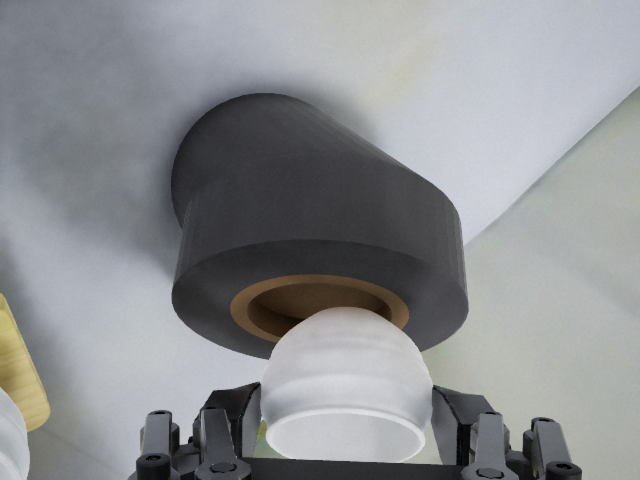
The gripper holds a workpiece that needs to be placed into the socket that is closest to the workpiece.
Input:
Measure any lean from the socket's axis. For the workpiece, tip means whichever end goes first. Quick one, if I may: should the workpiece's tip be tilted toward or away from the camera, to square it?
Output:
Toward
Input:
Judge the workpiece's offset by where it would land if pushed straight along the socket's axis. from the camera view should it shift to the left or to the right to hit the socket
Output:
to the left
